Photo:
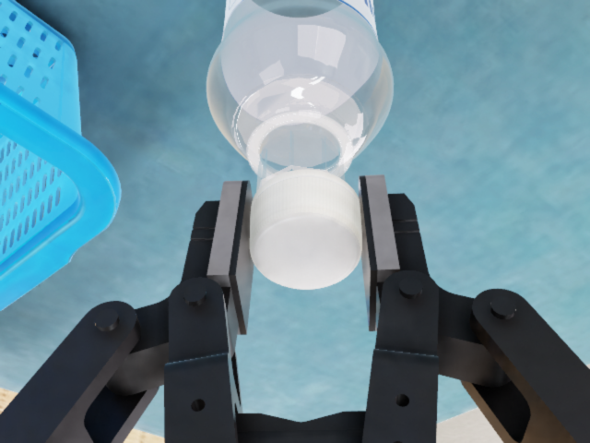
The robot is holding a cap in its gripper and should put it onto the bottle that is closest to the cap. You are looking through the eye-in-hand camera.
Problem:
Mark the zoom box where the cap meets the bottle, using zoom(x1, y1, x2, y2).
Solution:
zoom(220, 80, 410, 270)
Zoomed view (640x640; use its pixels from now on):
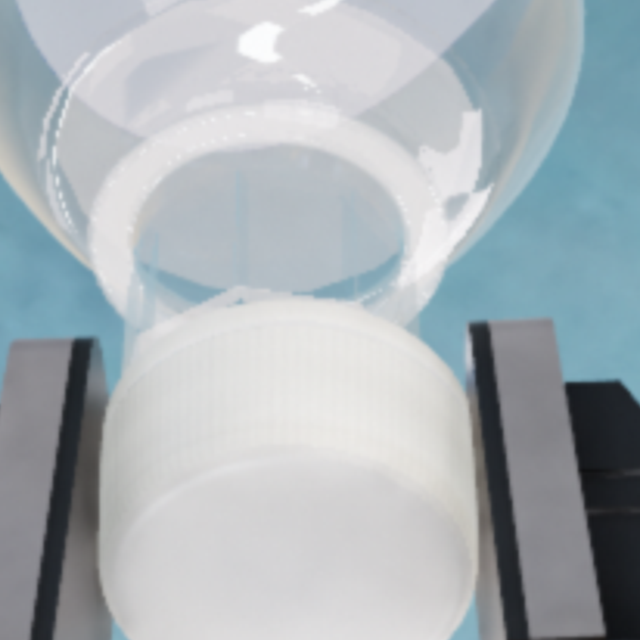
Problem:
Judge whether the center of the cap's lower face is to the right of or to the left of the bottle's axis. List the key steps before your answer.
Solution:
Leading end at (288, 443), bottle at (269, 393)
Gap along the axis ≈ 3.2 mm
Pushed straight on, it lands at (288, 414)
Its miss has a component of 18.4 px to the right
Scale that way ≈ 11.99 px/mm
Offset = 18.4 / 11.99 = 1.5 mm
So: right
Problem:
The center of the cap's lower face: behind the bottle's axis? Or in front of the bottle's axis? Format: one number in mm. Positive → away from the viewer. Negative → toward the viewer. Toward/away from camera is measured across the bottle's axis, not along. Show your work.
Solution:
Leading end at (288, 443), bottle at (269, 393)
Gap along the axis ≈ 3.2 mm
Pushed straight on, it lands at (288, 414)
Its miss has a component of 20.9 px away from the viewer
Scale that way ≈ 8.04 px/mm
Offset = 20.9 / 8.04 = 2.6 mm
So: 2.6
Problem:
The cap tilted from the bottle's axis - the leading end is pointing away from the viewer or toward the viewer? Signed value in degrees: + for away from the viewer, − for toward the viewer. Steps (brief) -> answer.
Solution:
Leading end at (288, 443)
10 mm back along its center line: (288, 526)
If it were straight, that would be at (289, 537)
The difference has a component of 10.0 px toward the viewer
At about 7.84 px/mm, that's 10.0 / 7.84 = 1.3 mm
Its back end leans asin(1.3 / 10) = 7° that way, so its leading end points away from the viewer
So: 7
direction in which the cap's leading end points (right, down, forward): [0.02, -0.68, 0.74]
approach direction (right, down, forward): [0.00, -0.76, 0.64]
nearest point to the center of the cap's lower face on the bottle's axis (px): (269, 422)
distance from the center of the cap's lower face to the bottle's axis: 3.0 mm
